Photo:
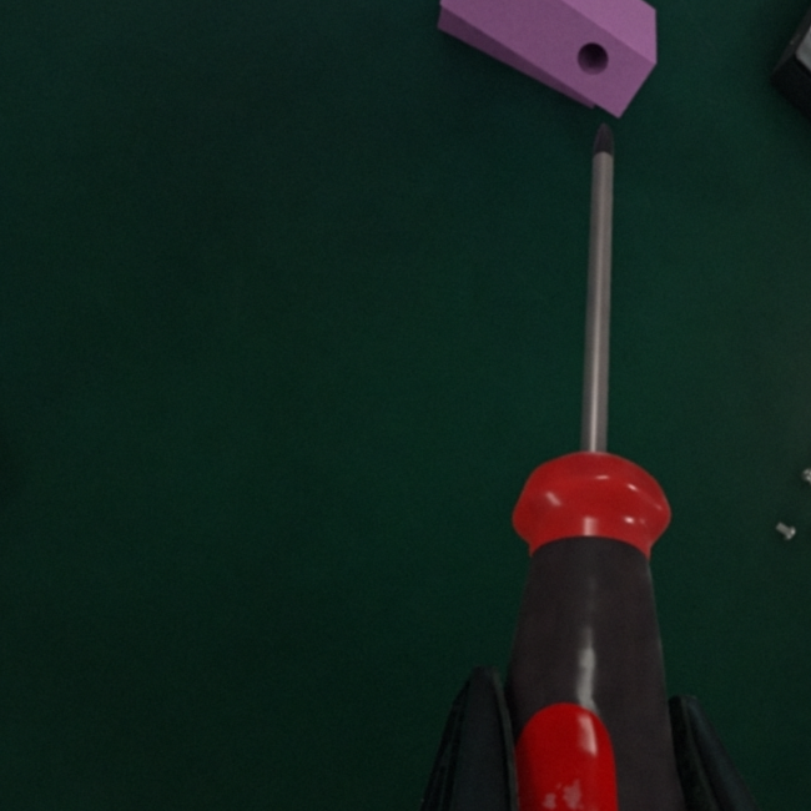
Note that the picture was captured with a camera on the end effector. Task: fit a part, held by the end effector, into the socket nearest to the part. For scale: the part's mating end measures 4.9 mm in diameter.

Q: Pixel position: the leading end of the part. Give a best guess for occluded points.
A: [604, 125]

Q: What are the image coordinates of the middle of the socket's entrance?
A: [592, 59]

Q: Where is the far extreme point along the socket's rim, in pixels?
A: [592, 74]

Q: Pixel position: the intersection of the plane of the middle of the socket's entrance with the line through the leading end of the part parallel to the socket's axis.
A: [606, 60]

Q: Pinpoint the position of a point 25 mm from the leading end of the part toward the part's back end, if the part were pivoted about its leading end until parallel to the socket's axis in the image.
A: [601, 190]

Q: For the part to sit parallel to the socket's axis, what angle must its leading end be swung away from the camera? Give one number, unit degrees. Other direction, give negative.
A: 1

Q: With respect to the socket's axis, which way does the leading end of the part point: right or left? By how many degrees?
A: 0°

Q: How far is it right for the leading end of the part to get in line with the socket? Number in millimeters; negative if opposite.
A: -3.8

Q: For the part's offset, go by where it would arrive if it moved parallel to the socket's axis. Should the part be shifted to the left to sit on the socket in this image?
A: Yes

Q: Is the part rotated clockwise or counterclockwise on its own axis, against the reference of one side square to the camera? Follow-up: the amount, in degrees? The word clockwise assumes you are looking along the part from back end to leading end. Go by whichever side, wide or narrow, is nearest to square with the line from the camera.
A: 30° clockwise
